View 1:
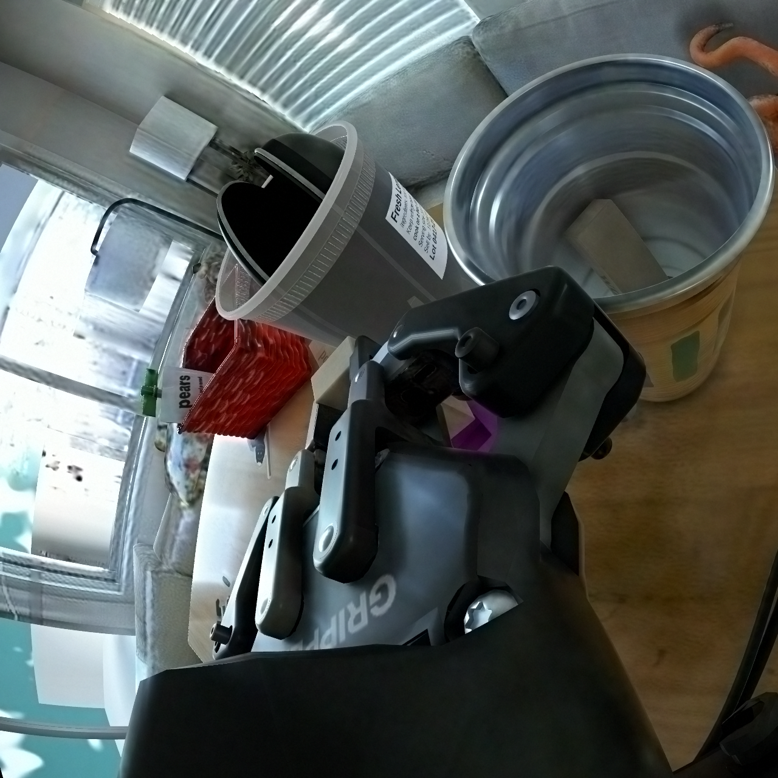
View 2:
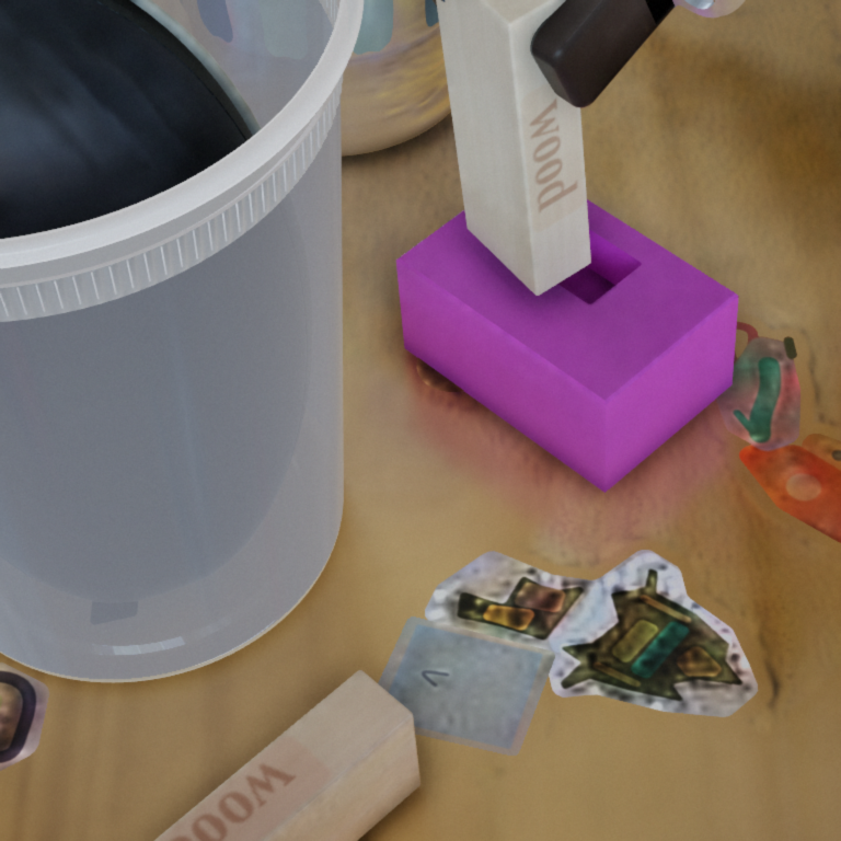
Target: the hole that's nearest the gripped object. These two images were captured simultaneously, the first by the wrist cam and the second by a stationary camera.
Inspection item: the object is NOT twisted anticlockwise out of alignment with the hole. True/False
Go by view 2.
True

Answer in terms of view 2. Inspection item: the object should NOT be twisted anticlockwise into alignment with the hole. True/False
False

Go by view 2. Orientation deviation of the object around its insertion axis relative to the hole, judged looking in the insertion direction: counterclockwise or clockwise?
clockwise

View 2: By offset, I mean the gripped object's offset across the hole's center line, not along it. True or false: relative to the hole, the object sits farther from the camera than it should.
False

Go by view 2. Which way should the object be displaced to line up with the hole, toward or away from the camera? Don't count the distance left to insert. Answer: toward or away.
away

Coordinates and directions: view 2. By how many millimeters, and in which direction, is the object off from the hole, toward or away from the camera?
4.3 mm toward the camera

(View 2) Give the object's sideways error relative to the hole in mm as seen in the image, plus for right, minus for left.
-8.6 mm

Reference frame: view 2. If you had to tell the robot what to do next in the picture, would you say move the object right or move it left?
I'd say move it right.

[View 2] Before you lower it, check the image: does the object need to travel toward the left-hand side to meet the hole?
No

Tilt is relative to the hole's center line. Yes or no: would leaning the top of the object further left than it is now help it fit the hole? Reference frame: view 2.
no

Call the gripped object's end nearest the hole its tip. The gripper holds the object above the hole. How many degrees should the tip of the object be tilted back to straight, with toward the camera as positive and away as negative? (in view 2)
+3.3°

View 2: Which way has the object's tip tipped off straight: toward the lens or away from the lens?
Away from the lens, by 3.3°.

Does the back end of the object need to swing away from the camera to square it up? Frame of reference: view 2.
Yes
